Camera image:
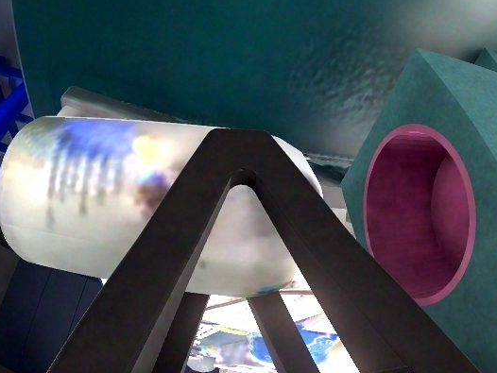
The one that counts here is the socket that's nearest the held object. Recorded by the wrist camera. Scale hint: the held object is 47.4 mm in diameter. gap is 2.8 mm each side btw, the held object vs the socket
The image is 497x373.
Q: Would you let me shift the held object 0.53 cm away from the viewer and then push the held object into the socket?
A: Not yet. That move goes the wrong way. Tilt the held object's rear end 9° toward the bottom of the picture and 6° toward the viewer, pivoting on its leading end. Move the held object 0.53 cm toward the viewer. Then push it straight in.
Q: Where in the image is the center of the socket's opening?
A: [407, 215]
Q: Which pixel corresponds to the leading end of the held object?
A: [333, 222]
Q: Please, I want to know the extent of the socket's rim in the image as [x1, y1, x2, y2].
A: [366, 131, 469, 298]
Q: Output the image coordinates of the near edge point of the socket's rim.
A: [469, 209]
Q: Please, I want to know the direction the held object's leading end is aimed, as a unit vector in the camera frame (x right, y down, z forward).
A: [0.99, 0.11, 0.09]
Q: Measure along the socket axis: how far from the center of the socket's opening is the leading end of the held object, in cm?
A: 2.41 cm
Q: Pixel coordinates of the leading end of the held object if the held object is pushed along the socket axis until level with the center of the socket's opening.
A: [397, 217]
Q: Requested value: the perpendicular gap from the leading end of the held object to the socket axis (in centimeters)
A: 0.53
